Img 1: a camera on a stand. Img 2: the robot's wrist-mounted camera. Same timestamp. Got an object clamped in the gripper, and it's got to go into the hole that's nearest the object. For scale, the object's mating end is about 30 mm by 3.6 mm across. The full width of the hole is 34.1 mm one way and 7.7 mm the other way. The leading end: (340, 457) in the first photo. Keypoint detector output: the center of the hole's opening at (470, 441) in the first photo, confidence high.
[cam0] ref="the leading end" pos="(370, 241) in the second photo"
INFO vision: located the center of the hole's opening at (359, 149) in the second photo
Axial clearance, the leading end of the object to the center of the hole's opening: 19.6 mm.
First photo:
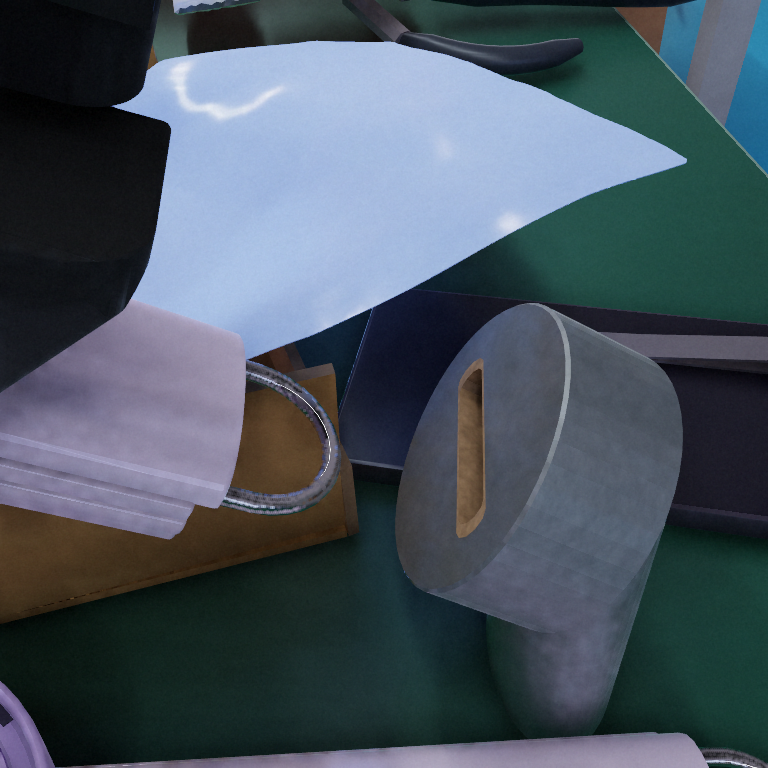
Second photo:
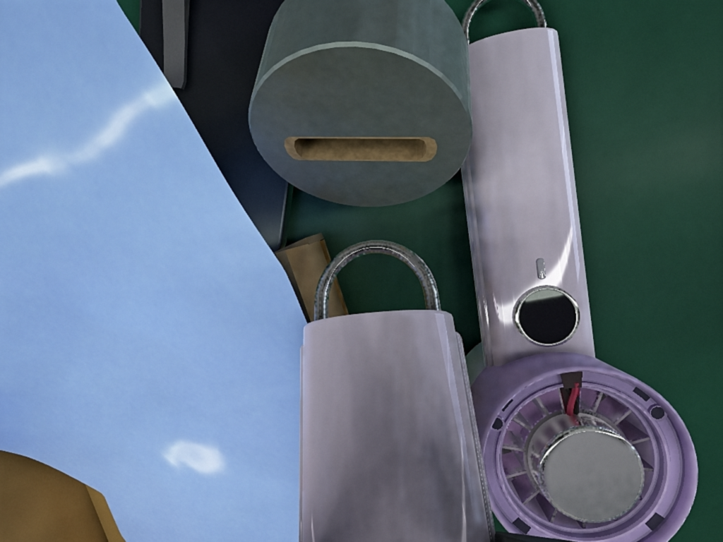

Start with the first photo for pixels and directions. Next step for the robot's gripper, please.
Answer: Tilt the object's tail end 5.7° up in the image and 6.4° away from the camera, pivoting on its leading end. Move the object 11.7 mm up in the image and 7.4 mm toward the camera. Then push it straight in.
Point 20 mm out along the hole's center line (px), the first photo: (374, 400)
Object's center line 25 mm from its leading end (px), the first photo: (210, 421)
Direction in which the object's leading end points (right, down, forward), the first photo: [0.86, 0.28, 0.42]
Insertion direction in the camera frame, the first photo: [0.87, 0.38, 0.32]
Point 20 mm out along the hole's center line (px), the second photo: (352, 216)
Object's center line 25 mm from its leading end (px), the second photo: (378, 331)
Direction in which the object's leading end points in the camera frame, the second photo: [-0.06, -0.92, 0.39]
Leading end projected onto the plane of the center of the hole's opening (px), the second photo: (375, 181)
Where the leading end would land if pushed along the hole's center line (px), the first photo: (431, 493)
